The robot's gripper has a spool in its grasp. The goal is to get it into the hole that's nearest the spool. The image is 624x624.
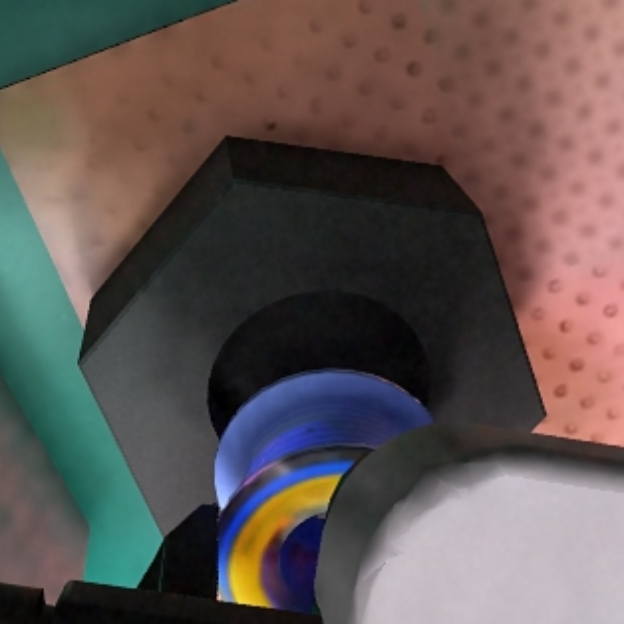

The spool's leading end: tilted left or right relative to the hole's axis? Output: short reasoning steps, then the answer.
Leading end at (331, 471)
10 mm back along its center line: (332, 504)
If it were straight, that would be at (339, 504)
The difference has a component of 6.4 px left
At about 5.66 px/mm, that's 6.4 / 5.66 = 1.1 mm
Its tail end leans asin(1.1 / 10) = 6° that way, so its leading end points right
So: right

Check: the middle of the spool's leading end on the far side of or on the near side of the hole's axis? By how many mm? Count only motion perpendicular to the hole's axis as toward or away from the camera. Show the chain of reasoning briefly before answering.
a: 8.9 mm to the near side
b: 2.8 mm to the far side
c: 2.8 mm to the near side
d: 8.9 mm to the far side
Leading end at (331, 471), hole at (319, 392)
Gap along the axis ≈ 13.3 mm
Pushed straight in, it lands at (321, 432)
Its miss has a component of 39.2 px to the far side
Scale that way ≈ 4.41 px/mm
Offset = 39.2 / 4.41 = 8.9 mm
So: d

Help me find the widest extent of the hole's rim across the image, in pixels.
225 px

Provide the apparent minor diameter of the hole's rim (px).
193 px

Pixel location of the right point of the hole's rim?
(428, 363)

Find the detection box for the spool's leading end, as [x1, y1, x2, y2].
[214, 368, 449, 568]

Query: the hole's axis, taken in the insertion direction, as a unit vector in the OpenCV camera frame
[-0.08, -0.30, 0.95]

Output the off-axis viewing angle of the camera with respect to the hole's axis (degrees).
31°

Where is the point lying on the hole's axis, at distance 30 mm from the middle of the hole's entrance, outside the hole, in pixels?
(344, 483)

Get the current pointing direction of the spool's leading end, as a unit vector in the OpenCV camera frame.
[0.04, -0.29, 0.96]
